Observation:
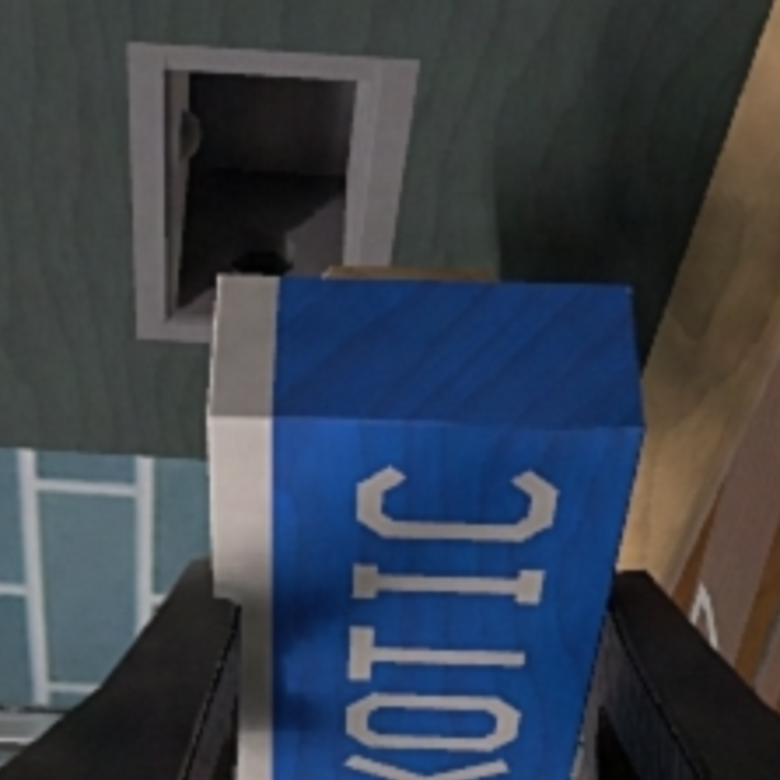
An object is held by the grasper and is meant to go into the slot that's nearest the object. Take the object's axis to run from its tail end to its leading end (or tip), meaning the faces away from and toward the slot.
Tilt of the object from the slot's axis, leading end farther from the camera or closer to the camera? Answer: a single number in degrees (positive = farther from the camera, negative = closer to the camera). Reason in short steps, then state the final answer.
Leading end at (401, 395)
30 mm back along its center line: (402, 635)
If it were straight, that would be at (397, 660)
The difference has a component of 21.8 px closer to the camera
At about 4.65 px/mm, that's 21.8 / 4.65 = 4.7 mm
Its tail end leans asin(4.7 / 30) = 9° that way, so its leading end points farther from the camera
Final answer: 9

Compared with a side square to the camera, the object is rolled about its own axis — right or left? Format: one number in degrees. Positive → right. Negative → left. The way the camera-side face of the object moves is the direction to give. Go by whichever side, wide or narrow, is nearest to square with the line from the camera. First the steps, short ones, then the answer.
Across its leading end, its midline runs from (322, 393) to (480, 397)
Square to the camera, that would run from (322, 396) to (480, 395)
So it's rolled about 3° right
Final answer: 3

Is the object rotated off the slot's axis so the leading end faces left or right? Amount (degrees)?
0 deg

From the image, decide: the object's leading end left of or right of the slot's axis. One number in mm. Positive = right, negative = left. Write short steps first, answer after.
Leading end at (401, 395), slot at (263, 212)
Gap along the axis ≈ 19.3 mm
Pushed straight in, it lands at (403, 245)
Its miss has a component of 140.6 px right
Scale that way ≈ 9.35 px/mm
Offset = 140.6 / 9.35 = 15.0 mm
Final answer: 15.0

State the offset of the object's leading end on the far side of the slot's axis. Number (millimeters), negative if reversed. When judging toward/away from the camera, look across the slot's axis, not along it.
5.0

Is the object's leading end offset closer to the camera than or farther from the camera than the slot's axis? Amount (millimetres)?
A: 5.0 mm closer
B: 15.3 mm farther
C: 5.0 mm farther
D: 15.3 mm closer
C

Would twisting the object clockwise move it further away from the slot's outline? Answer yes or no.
No

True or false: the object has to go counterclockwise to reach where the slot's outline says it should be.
False.
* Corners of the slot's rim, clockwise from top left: (167, 72), (375, 84), (345, 330), (169, 320)
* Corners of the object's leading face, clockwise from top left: (326, 260), (496, 264), (466, 513), (319, 509)
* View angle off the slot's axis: 52 deg
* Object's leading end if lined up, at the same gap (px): (254, 363)
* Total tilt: 9 deg
